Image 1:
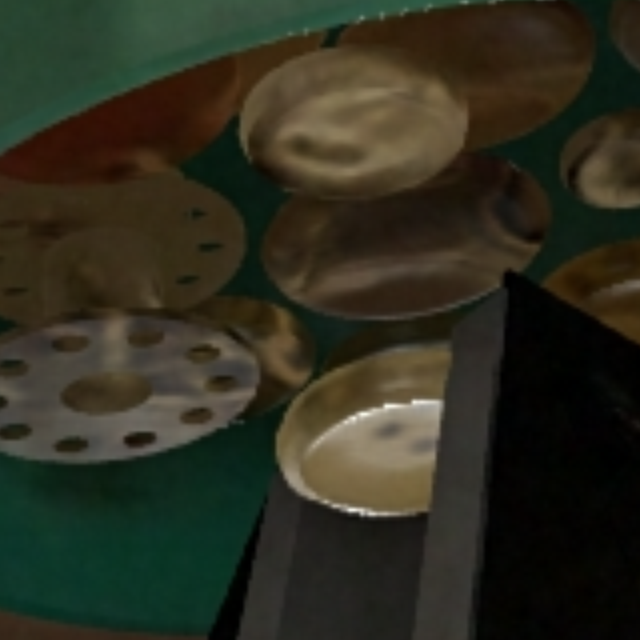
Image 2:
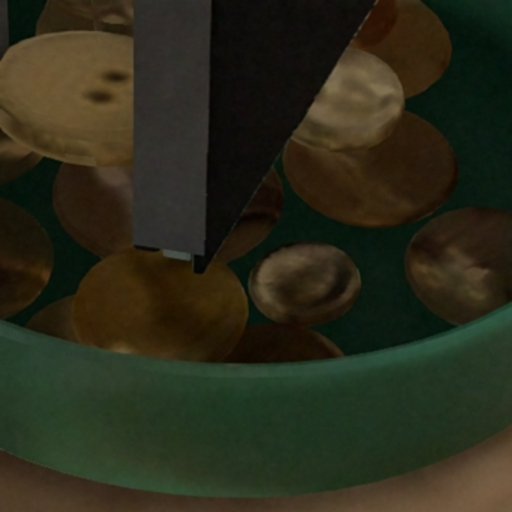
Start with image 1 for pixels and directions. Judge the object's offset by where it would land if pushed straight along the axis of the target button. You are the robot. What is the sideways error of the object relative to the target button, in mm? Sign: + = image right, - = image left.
-2.0 mm

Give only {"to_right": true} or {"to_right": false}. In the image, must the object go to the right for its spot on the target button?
{"to_right": true}

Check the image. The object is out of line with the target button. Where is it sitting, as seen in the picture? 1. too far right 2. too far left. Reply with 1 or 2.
2

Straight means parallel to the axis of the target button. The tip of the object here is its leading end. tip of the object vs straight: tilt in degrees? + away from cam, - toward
+4°

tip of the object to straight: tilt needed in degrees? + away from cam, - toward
-4°

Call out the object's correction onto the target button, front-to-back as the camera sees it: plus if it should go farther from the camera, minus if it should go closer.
-5.5 mm

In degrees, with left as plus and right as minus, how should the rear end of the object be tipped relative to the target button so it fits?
-4°
